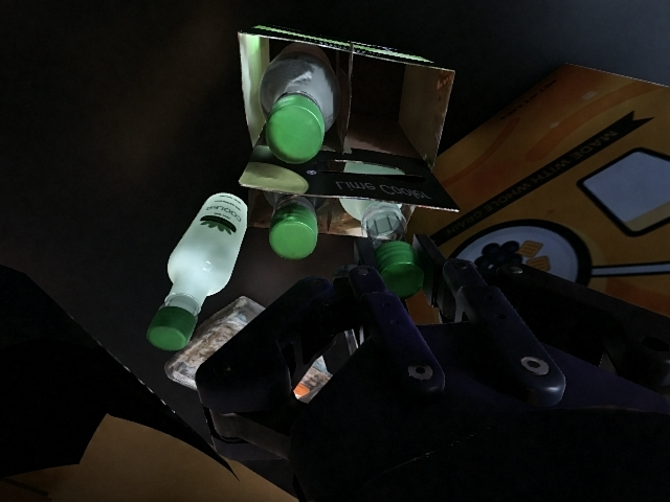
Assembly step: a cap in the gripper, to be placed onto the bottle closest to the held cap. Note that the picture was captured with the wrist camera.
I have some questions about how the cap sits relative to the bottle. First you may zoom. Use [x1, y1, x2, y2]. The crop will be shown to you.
[350, 210, 460, 320]
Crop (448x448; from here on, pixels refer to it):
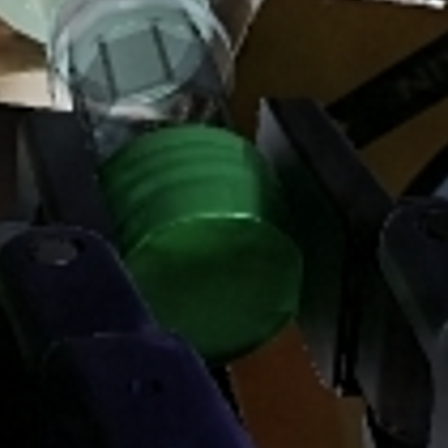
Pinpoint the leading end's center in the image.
(175, 204)
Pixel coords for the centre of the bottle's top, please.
(160, 143)
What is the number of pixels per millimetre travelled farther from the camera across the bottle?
6.2
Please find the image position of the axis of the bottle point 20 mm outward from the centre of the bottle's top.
(189, 240)
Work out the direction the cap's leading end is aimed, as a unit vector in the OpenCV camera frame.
[-0.06, -0.60, 0.80]
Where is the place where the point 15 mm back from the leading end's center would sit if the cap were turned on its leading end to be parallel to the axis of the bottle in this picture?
(198, 281)
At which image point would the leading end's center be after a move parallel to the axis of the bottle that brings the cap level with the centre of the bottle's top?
(164, 165)
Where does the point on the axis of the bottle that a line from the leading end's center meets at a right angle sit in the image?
(172, 181)
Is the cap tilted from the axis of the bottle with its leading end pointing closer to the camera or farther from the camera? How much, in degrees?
closer, 1°
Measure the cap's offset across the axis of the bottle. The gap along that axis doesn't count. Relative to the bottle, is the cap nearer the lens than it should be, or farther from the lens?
Farther
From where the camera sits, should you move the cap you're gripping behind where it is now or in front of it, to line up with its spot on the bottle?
In front
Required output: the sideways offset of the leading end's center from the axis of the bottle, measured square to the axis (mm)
4 mm
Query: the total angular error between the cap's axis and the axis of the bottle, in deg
2°
